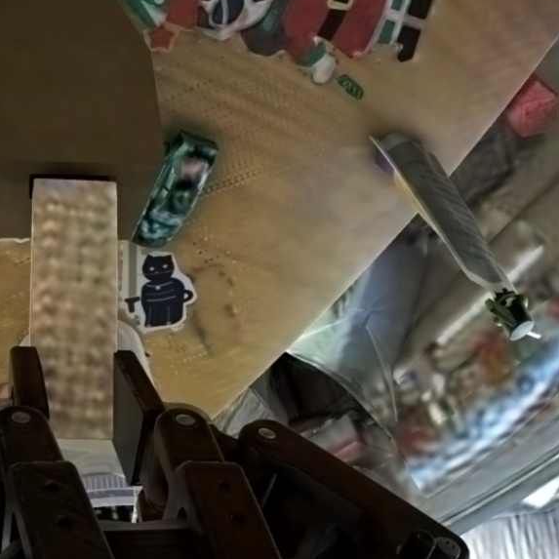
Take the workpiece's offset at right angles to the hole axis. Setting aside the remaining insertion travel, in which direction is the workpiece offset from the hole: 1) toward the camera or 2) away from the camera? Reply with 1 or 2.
1
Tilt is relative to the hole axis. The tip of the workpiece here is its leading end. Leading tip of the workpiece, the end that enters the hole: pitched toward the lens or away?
Toward the lens
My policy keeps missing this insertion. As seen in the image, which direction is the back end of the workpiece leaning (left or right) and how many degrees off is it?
Left, 2 degrees
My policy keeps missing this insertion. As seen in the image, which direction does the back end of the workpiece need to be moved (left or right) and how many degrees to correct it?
Right, 2 degrees
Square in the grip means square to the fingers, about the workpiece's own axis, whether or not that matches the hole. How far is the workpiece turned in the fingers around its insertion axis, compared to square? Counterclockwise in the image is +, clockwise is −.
5°
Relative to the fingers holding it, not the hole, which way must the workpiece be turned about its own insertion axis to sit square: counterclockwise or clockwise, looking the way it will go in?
Clockwise
